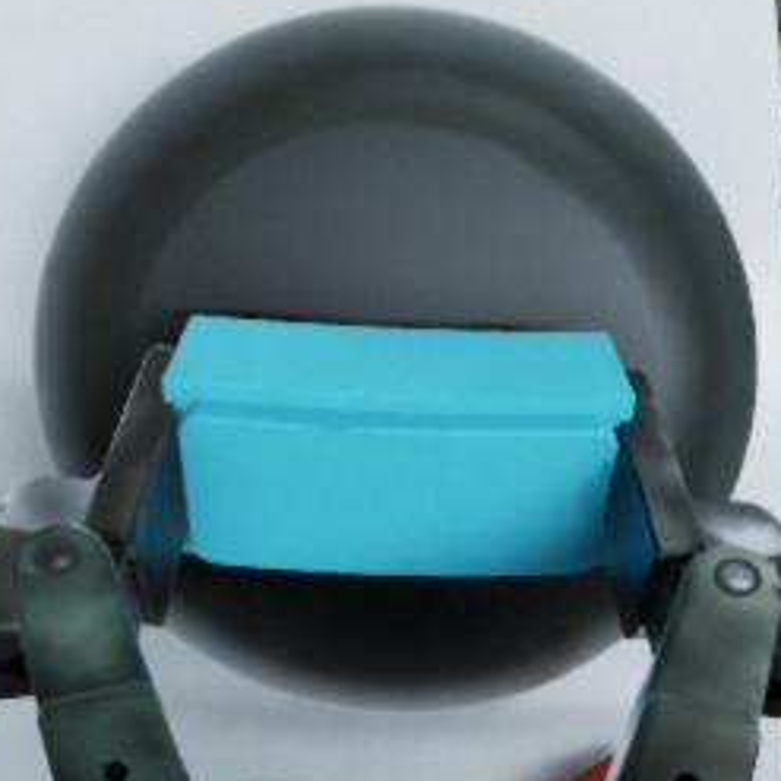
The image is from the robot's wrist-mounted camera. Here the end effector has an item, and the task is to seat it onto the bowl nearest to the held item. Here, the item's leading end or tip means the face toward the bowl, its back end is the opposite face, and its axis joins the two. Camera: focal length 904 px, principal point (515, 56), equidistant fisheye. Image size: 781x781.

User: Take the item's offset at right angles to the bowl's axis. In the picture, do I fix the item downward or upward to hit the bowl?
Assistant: Fix it upward in the picture.
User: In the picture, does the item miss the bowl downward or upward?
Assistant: It misses downward in the picture.
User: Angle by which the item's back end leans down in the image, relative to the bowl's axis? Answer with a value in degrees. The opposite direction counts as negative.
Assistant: 26
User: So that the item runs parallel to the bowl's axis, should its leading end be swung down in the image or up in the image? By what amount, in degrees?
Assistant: 26° down
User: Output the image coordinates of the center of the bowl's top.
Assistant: (393, 385)
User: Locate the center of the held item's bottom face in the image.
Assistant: (396, 414)
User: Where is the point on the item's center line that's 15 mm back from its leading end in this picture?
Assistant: (396, 470)
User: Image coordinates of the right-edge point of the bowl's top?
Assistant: (683, 379)
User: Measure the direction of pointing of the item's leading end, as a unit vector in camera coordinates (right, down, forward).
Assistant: [-0.11, -0.19, 0.98]
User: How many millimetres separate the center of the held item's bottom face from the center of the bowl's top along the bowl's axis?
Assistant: Hard to tell from nearly end-on: about 6 to 23 mm. A look from the side would settle it.
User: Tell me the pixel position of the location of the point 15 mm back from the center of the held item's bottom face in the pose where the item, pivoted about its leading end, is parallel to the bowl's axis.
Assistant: (397, 428)
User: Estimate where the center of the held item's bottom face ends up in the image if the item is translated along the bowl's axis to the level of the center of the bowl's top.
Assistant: (396, 408)
